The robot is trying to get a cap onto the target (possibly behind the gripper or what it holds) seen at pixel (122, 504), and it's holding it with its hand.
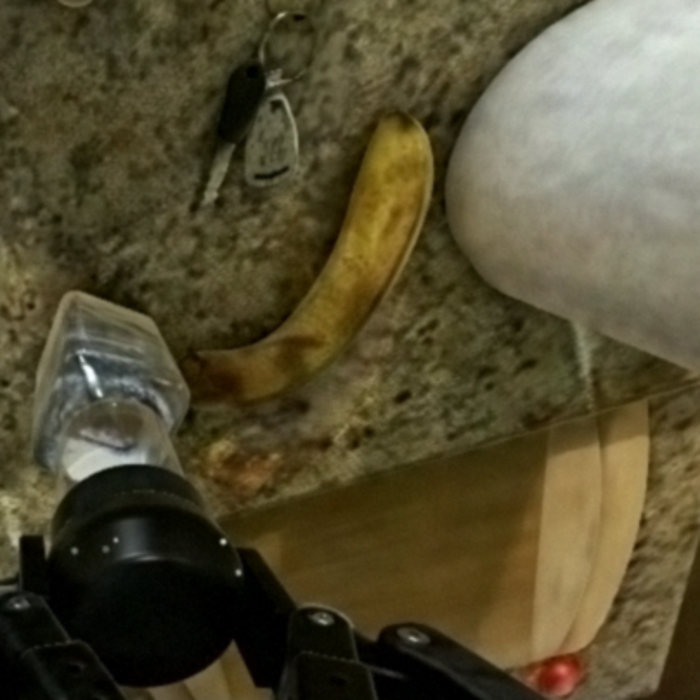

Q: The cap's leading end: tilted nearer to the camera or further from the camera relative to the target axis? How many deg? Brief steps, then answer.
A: If it were straight, the cap would be seen about 34° from end-on
It's seen about 35° from end-on
Its rear end leans 35 - 34 = 1° further from the camera, so its leading end points nearer to the camera
So: nearer, 1°
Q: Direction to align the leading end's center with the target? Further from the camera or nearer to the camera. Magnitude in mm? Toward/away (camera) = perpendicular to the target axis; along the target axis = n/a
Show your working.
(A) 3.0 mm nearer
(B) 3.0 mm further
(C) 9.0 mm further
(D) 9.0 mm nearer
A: Leading end at (129, 533), target at (122, 504)
Gap along the axis ≈ 22.3 mm
Pushed straight on, it lands at (122, 496)
Its miss has a component of 7.7 px nearer to the camera
Scale that way ≈ 2.55 px/mm
Offset = 7.7 / 2.55 = 3.0 mm
So: B
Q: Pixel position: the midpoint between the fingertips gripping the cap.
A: (131, 566)
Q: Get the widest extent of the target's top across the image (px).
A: 127 px
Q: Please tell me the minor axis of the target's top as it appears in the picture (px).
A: 106 px
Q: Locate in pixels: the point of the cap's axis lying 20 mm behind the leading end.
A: (137, 574)
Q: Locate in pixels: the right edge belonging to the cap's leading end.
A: (209, 518)
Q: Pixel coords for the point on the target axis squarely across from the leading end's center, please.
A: (128, 541)
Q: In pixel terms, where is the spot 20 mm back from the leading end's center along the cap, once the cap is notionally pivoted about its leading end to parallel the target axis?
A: (136, 573)
